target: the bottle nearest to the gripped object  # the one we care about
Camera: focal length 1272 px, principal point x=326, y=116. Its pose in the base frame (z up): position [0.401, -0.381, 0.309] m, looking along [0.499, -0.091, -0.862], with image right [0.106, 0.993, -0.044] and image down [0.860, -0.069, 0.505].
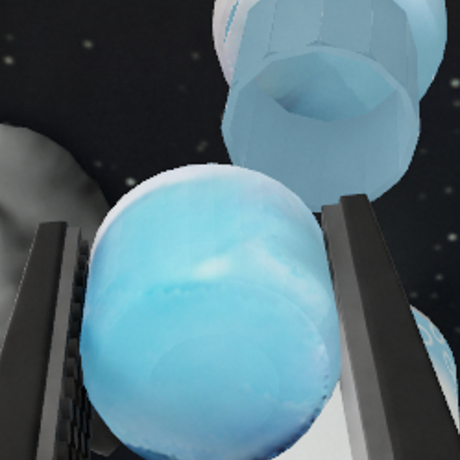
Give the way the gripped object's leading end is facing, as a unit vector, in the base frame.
[0.10, -0.15, -0.98]
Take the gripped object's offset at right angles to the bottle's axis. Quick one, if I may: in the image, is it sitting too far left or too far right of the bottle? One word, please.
left
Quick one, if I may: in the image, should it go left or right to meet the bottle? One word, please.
right
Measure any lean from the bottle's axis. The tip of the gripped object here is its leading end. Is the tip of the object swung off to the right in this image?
No.
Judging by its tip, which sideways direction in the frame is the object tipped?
Left
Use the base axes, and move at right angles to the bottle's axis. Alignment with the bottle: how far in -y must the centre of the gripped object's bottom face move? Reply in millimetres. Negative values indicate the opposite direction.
-18.8
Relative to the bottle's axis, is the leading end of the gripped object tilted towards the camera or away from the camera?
Away
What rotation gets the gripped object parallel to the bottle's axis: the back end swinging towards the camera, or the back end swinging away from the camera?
Away
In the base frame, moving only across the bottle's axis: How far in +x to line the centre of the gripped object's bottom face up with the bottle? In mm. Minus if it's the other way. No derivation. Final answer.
-15.4
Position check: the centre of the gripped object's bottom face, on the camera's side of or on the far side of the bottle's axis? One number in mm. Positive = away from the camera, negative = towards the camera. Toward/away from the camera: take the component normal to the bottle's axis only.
19.7
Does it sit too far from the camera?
Yes.
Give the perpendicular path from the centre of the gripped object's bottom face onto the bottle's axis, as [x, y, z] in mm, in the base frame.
[-15.4, 18.8, 0.0]
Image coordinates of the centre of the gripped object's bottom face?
x=210, y=271
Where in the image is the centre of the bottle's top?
x=319, y=131
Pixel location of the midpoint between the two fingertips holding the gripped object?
x=209, y=265
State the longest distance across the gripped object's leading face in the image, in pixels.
238 px
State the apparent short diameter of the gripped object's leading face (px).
205 px
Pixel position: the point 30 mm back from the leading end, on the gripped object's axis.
x=213, y=379
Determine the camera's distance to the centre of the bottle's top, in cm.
21.1 cm
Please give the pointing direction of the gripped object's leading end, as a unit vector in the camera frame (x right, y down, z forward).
[-0.10, -0.40, 0.91]
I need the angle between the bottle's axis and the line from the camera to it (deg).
31°
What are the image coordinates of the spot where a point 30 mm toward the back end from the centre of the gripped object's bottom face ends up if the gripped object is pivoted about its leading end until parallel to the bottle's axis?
x=184, y=400
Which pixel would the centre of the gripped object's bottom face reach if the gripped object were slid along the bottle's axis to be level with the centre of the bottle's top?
x=221, y=215
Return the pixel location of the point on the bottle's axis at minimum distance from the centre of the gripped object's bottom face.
x=314, y=184
